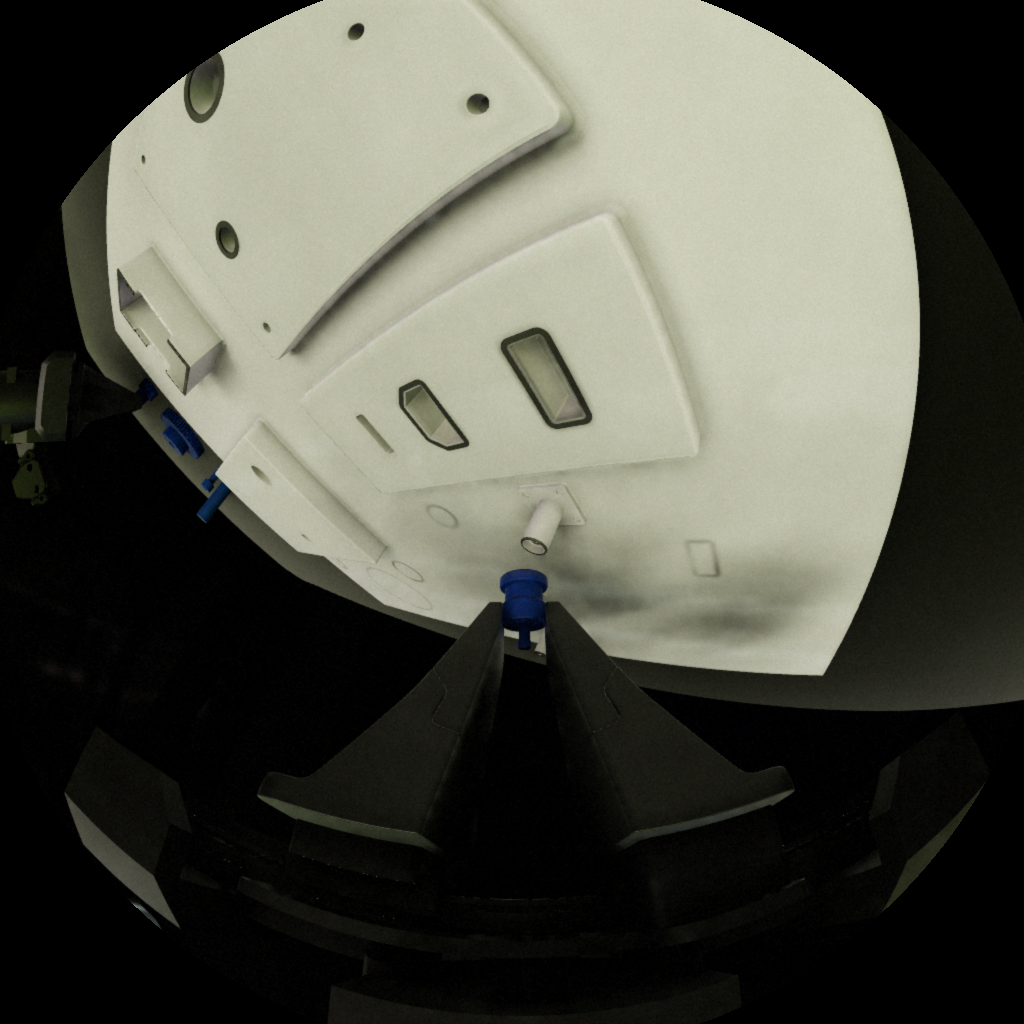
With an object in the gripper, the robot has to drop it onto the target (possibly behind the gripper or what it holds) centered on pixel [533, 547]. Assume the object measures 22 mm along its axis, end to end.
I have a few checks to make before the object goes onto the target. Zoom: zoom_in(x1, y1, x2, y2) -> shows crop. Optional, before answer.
zoom_in(450, 510, 600, 660)
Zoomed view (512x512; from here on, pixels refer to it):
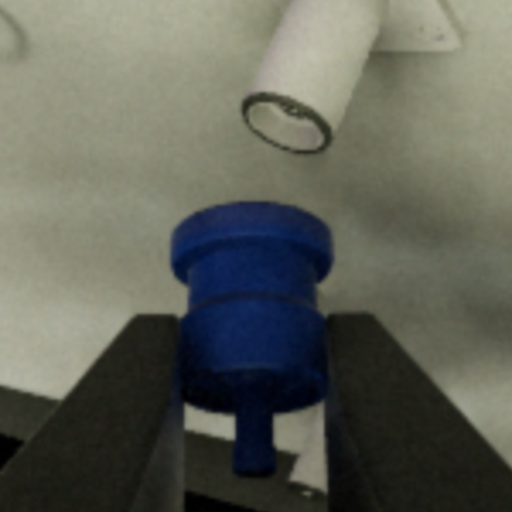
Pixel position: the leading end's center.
(251, 236)
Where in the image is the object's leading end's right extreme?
(330, 241)
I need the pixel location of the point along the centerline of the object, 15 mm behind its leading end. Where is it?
(253, 396)
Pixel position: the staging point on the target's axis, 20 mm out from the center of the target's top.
(191, 331)
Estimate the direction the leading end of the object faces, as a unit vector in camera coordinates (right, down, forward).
[0.00, -0.81, 0.59]
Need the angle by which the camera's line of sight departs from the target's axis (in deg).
62°
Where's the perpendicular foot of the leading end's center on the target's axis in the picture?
(254, 194)
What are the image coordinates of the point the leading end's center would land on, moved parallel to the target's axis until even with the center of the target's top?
(279, 173)
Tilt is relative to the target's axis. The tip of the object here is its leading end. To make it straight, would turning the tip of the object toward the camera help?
Yes
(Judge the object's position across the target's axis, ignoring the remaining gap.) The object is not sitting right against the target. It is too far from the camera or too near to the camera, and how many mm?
Too far from the camera, by 8 mm.
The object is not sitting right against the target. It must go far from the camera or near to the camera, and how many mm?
Near to the camera, by 8 mm.
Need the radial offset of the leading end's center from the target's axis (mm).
9 mm
